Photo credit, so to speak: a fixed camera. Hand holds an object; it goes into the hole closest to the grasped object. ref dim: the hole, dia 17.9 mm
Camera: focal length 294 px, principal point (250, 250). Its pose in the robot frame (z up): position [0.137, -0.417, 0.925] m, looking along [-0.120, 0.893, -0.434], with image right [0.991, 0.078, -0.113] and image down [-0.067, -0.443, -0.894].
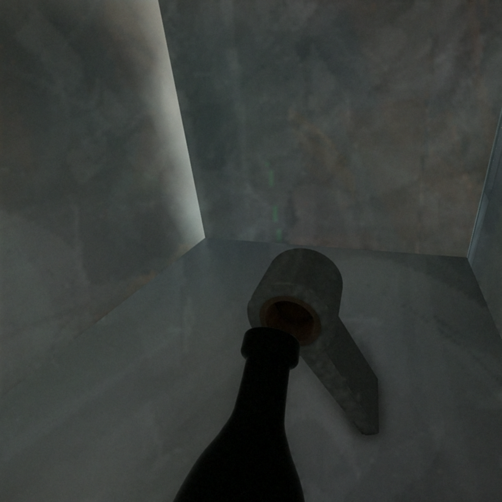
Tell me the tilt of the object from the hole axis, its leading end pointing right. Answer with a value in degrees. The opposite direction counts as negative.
-11

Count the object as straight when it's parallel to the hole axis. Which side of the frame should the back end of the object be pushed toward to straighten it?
Left

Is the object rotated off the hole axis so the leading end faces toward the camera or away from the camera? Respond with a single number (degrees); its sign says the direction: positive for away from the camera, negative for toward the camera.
-21

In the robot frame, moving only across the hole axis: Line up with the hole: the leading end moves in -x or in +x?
+x

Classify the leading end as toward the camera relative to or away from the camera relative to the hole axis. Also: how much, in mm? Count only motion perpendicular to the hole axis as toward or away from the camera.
Toward, 5.7 mm

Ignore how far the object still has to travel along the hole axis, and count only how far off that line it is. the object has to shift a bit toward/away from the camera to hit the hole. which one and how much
away, 5.7 mm

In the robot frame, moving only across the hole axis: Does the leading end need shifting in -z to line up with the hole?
Yes

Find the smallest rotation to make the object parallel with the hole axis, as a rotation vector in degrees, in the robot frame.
[-22, 6, -3]

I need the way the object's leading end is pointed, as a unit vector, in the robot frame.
[0.19, 0.90, 0.39]

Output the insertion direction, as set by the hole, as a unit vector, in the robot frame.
[0.27, 0.96, 0.00]

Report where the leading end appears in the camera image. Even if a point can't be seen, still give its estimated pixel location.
(272, 338)

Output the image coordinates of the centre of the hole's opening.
(289, 322)

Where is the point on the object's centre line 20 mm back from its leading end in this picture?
(259, 410)

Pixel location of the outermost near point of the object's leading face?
(278, 327)

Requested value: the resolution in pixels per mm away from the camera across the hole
2.1

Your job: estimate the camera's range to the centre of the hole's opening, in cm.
10.7 cm

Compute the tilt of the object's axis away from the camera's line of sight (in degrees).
68°

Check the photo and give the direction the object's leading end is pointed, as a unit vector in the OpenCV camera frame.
[0.21, -0.76, 0.61]

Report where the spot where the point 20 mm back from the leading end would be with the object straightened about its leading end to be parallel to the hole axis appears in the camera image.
(249, 394)

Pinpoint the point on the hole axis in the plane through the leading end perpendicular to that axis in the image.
(277, 354)

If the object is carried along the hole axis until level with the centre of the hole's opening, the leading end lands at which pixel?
(285, 306)
